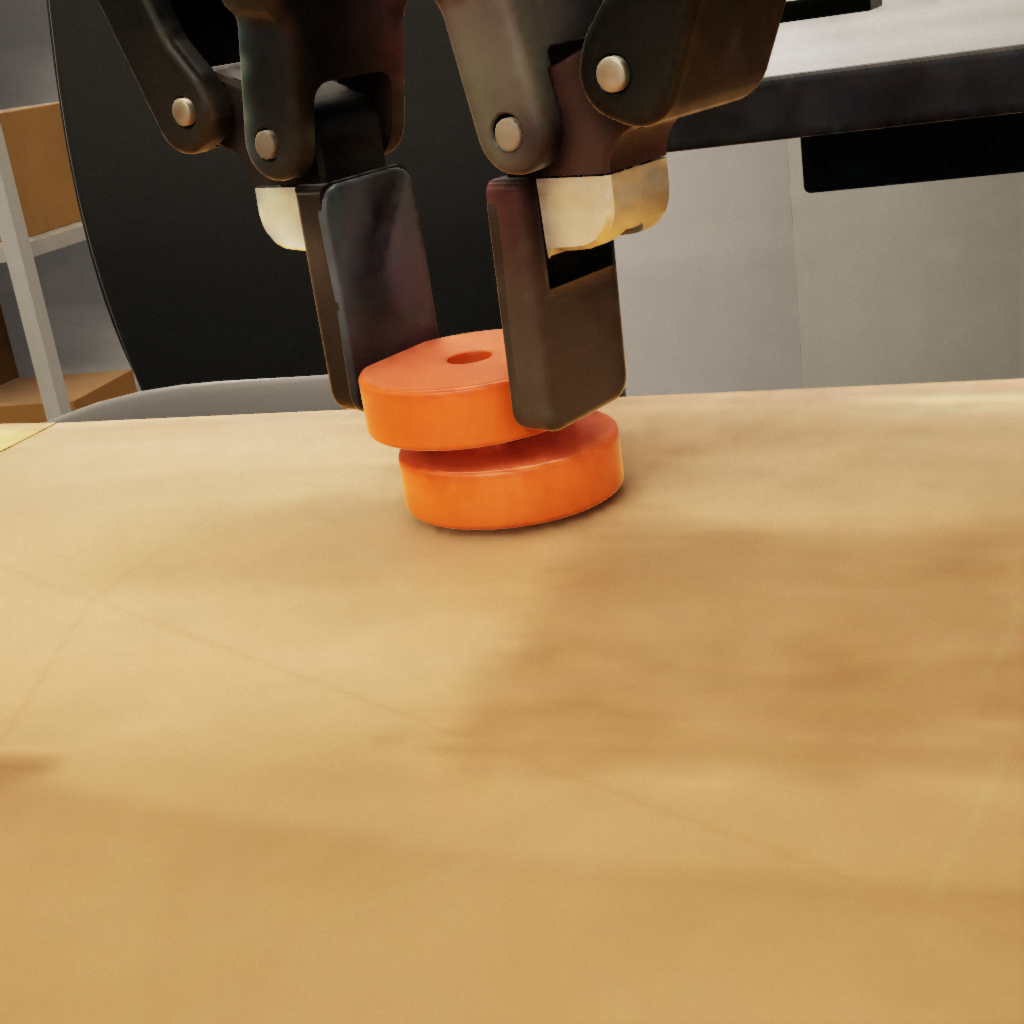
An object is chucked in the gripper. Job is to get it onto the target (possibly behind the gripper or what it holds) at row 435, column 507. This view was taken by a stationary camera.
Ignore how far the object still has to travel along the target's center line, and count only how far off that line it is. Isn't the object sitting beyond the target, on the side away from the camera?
No
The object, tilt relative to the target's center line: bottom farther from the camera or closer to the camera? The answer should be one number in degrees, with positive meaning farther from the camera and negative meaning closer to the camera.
1
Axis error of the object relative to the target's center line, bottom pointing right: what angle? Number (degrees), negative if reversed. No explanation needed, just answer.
1
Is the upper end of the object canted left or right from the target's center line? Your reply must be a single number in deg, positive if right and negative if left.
-1
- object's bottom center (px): (479, 416)
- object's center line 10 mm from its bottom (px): (470, 357)
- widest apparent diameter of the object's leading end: 225 px
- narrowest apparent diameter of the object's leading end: 63 px
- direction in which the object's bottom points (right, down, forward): [0.14, 0.93, 0.35]
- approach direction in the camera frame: [0.13, 0.93, 0.33]
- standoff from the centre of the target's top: 4.4 mm
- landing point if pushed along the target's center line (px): (483, 441)
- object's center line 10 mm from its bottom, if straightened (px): (471, 357)
